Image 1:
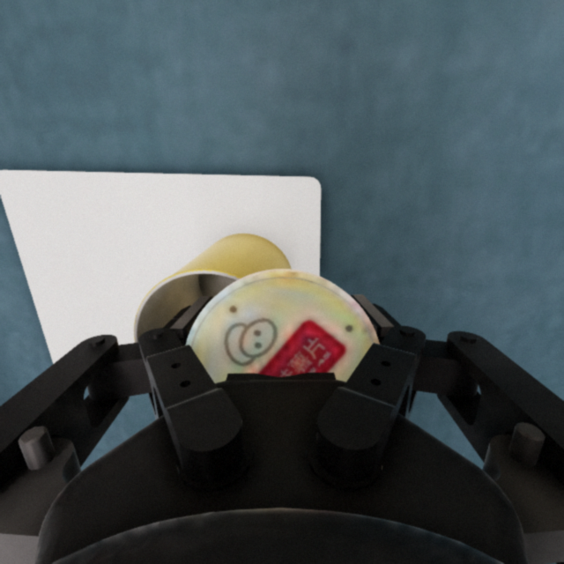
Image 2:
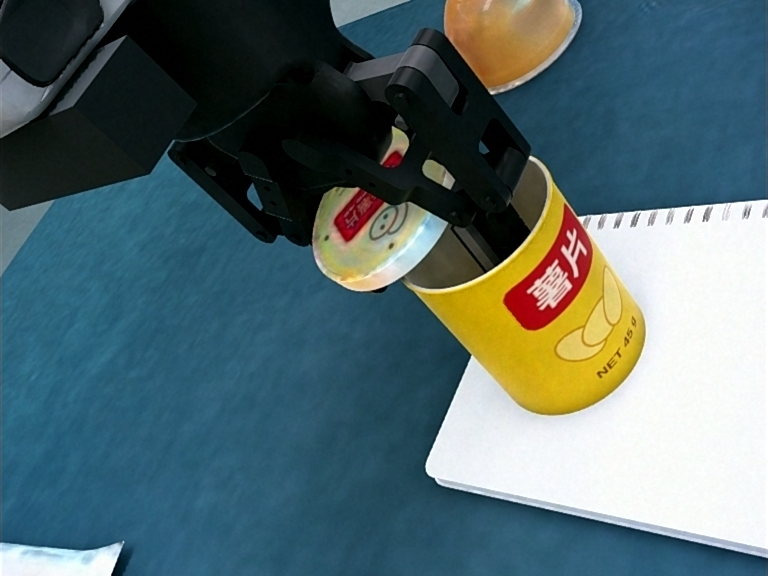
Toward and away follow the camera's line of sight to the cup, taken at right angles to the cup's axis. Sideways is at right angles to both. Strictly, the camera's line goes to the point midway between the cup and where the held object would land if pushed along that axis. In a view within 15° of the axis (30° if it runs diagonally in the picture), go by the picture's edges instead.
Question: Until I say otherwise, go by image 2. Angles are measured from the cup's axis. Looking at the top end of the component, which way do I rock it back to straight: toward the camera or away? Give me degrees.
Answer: Away from the camera, 4°

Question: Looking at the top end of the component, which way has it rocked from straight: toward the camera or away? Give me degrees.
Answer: Toward the camera, 4°

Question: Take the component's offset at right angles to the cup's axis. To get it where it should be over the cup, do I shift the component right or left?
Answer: right

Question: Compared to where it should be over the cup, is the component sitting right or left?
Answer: left

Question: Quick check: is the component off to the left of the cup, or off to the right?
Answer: It's off to the left.

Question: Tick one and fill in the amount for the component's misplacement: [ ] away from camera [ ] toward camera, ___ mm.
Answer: Away from camera, 24.0 mm

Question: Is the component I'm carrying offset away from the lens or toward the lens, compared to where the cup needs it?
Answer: It's offset away from the lens.

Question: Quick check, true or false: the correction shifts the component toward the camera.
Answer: True

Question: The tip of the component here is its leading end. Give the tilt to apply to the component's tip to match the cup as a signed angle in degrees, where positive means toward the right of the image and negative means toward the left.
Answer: -12°
